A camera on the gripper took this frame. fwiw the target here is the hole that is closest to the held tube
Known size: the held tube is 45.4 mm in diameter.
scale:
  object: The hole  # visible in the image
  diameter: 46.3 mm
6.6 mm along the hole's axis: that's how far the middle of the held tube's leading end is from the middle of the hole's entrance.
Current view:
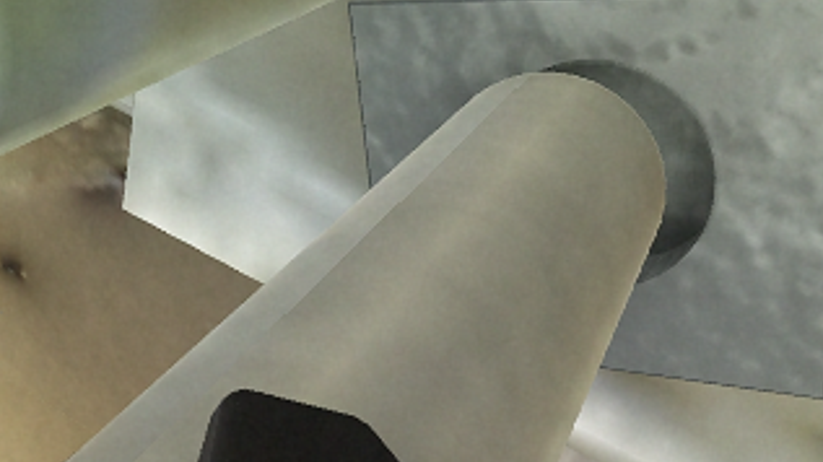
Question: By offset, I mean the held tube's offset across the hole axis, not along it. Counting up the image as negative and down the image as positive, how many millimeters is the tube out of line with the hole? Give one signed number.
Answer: +1.6 mm
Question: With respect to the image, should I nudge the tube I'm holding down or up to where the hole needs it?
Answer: up
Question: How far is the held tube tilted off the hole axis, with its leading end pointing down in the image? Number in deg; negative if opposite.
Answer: 4
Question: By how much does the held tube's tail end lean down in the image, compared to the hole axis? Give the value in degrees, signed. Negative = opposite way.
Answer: -4
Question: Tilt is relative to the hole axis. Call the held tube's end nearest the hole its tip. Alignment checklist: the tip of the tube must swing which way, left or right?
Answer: right
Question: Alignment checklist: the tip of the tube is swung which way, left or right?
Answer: left
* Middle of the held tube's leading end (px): [544, 191]
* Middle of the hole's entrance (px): [593, 179]
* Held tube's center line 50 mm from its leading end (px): [472, 291]
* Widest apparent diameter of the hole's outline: 238 px
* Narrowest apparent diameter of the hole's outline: 222 px
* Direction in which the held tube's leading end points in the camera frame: [0.39, -0.49, 0.78]
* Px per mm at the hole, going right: 5.0
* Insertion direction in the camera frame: [0.50, -0.50, 0.70]
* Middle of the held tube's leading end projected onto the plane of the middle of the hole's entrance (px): [556, 179]
